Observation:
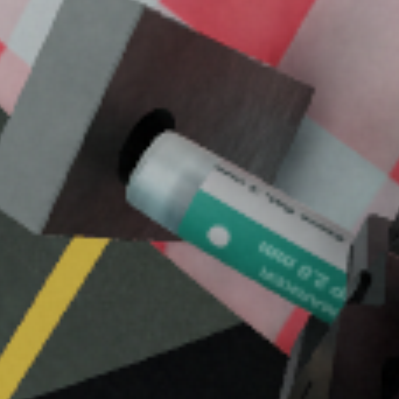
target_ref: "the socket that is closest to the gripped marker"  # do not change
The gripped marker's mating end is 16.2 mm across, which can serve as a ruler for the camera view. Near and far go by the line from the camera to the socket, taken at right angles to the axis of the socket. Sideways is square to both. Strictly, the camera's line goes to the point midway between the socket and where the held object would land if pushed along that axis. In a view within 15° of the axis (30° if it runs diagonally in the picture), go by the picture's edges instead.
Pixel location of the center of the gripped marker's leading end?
[145, 163]
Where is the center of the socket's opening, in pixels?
[147, 148]
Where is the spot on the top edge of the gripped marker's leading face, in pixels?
[166, 128]
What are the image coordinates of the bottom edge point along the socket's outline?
[125, 186]
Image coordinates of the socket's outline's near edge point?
[127, 136]
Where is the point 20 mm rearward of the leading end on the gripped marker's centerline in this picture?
[239, 220]
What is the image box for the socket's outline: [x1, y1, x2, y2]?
[117, 108, 174, 188]
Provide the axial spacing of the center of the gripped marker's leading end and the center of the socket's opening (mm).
6
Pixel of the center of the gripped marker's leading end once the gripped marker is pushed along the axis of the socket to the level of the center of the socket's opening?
[122, 150]
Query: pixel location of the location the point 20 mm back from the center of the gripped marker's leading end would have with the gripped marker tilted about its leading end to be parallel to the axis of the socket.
[233, 212]
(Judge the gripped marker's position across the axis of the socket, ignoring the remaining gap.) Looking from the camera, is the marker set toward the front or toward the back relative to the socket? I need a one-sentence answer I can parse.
It is set toward the front.
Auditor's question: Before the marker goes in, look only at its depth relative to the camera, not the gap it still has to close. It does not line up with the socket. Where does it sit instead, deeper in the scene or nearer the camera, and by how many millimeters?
Nearer the camera, 8 mm
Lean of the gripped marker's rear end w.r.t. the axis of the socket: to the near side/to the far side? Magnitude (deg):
18° to the far side
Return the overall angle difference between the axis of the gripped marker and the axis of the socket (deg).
18
